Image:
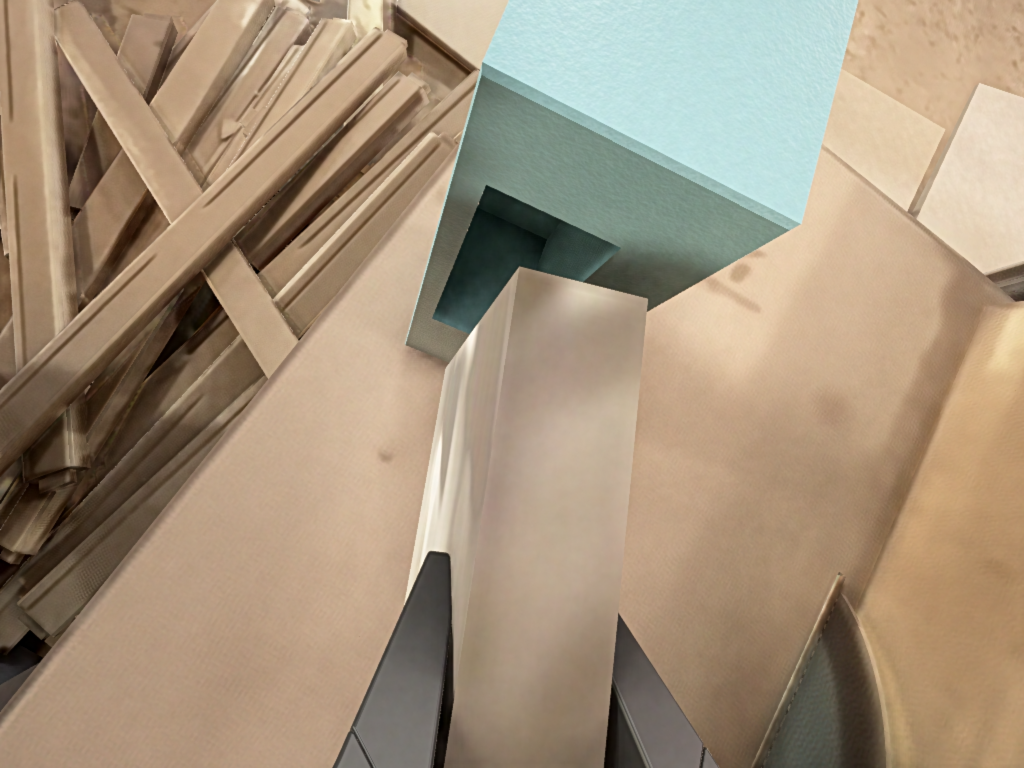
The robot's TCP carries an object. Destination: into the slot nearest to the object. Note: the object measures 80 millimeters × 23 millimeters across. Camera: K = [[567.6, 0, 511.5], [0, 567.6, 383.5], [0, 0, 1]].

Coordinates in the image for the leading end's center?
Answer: (519, 342)
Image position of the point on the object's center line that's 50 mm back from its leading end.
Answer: (487, 565)
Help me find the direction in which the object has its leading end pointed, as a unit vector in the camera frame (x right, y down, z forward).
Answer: [0.14, -0.96, 0.22]
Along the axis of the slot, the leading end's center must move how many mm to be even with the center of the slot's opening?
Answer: 8 mm
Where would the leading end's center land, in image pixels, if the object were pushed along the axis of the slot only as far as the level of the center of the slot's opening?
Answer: (530, 312)
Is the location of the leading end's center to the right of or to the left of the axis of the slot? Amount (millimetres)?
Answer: Right, 8 mm
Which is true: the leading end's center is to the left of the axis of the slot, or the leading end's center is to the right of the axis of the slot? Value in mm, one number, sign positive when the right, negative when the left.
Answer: 8
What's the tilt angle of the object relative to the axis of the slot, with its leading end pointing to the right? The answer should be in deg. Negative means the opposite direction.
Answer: -11.2
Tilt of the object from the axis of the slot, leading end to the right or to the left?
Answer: Left
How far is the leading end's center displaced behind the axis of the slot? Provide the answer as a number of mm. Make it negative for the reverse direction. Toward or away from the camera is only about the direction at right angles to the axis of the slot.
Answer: 5
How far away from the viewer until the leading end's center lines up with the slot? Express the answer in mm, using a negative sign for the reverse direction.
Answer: -5
